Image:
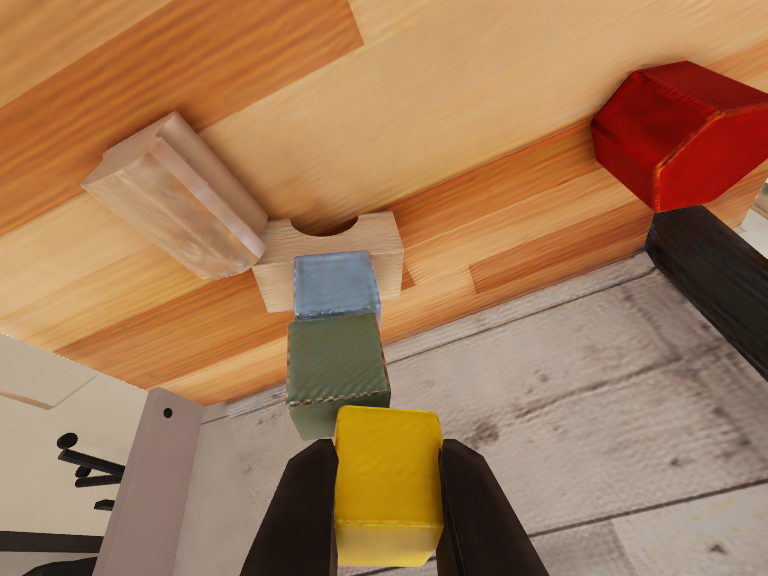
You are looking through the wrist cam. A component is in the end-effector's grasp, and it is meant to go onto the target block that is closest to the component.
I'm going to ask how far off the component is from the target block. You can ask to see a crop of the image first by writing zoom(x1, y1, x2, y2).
zoom(230, 246, 560, 576)
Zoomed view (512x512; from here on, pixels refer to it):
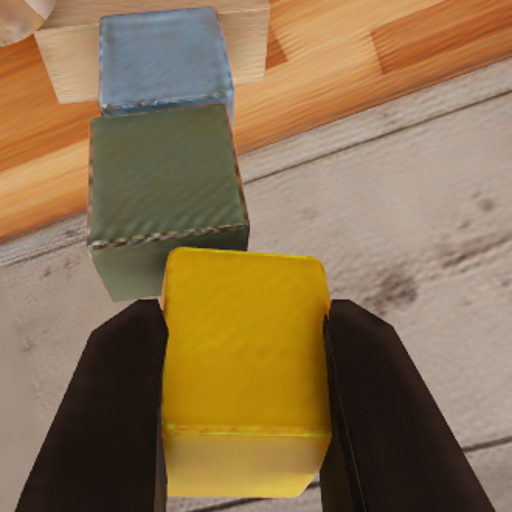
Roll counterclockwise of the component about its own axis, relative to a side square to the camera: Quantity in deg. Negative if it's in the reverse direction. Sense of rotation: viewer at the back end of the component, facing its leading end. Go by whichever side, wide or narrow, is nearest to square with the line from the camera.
-11
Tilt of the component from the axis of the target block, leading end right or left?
right
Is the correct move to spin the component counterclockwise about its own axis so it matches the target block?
yes
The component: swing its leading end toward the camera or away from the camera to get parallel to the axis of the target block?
toward
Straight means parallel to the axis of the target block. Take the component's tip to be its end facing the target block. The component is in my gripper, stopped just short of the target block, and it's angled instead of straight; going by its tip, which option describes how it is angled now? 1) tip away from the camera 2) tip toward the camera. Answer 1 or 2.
1
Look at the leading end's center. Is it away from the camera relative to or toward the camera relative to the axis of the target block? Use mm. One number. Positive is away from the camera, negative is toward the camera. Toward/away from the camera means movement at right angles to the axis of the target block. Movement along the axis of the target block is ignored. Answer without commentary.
+1.5
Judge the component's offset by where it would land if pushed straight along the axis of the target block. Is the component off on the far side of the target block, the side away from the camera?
Yes
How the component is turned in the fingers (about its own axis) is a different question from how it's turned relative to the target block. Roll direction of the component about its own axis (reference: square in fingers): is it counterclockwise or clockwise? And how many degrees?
clockwise, 8 degrees
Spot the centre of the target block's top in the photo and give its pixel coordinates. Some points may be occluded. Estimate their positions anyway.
(174, 268)
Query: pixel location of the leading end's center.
(234, 291)
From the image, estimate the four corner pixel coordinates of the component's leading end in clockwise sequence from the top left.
(169, 243), (322, 254), (286, 331), (156, 324)
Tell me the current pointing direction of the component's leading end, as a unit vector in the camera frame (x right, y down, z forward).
[-0.04, -0.61, 0.79]
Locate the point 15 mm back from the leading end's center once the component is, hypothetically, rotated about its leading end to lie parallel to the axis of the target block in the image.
(246, 376)
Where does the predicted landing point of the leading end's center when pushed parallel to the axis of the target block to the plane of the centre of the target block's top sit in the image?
(229, 262)
